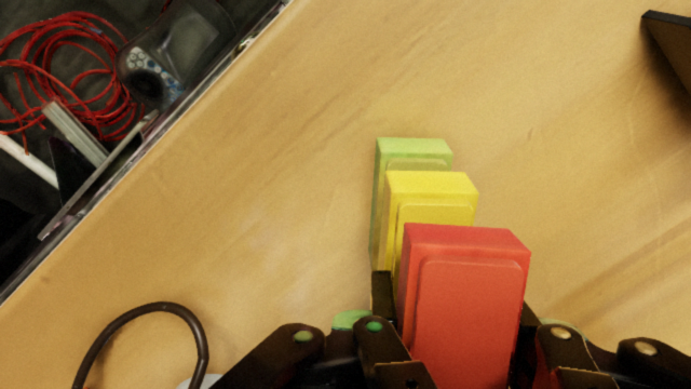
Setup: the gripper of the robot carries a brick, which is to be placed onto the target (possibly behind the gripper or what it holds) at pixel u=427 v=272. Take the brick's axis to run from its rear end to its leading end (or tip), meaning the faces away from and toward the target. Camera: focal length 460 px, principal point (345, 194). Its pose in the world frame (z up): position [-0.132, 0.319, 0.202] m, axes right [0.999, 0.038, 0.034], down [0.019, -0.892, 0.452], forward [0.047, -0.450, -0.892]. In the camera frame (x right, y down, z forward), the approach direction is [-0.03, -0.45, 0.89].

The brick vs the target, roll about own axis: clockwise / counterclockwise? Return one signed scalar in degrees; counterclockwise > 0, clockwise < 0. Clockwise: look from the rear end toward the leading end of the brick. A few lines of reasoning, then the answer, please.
Across its leading end, its midline runs from (395, 315) to (495, 322)
Matched to the target, that would run from (395, 316) to (495, 321)
So it's rolled about 1° clockwise
Answer: -1
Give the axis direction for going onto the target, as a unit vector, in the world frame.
[0.00, 0.00, -1.00]
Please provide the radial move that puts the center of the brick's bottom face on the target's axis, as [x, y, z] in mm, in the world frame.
[0.5, -3.1, 0.0]
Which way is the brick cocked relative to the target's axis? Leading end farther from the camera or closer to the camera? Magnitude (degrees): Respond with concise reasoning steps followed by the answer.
If it were straight, the brick would be seen about 44° from end-on
It's seen about 31° from end-on
Its rear end leans 44 - 31 = 13° closer to the camera, so its leading end points farther from the camera
Answer: 13° farther
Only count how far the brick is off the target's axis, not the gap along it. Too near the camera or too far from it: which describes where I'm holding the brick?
Too near the camera.
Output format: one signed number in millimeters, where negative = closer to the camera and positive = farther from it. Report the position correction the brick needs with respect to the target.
3.1
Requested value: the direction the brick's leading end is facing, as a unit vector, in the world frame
[0.08, -0.21, -0.97]
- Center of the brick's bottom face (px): (445, 318)
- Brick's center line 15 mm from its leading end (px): (454, 345)
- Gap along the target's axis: 29.0 mm
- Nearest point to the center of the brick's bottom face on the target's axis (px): (445, 326)
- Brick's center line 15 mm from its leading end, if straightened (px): (456, 354)
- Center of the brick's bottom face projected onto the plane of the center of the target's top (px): (427, 265)
